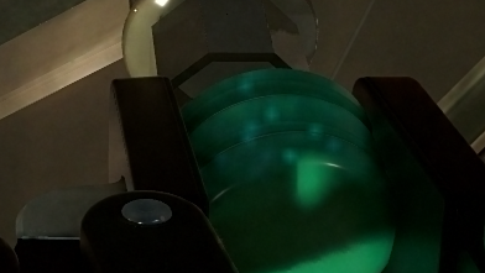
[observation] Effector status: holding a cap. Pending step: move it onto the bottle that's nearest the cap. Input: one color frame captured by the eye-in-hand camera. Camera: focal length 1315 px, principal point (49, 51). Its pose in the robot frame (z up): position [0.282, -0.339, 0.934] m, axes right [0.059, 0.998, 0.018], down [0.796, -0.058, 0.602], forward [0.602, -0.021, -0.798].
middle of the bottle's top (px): (234, 114)
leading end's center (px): (265, 149)
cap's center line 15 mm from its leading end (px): (285, 234)
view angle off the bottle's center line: 41°
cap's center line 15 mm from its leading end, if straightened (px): (285, 236)
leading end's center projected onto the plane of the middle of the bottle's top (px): (259, 119)
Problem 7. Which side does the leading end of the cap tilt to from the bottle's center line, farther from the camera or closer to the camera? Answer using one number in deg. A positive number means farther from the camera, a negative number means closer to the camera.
1
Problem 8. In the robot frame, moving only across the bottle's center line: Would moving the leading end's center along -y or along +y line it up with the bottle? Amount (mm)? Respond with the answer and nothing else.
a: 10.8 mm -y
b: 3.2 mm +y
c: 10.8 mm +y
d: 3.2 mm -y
d
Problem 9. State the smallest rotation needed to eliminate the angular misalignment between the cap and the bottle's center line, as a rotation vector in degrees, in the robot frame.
[0, 1, 0]
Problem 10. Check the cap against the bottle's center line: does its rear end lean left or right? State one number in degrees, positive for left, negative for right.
0
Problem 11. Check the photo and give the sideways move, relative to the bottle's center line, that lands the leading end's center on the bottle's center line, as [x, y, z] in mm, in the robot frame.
[-1.2, -3.2, 0.0]
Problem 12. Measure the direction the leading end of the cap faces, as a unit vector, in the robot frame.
[0.02, 0.00, -1.00]
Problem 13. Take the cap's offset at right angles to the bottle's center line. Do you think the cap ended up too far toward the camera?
No
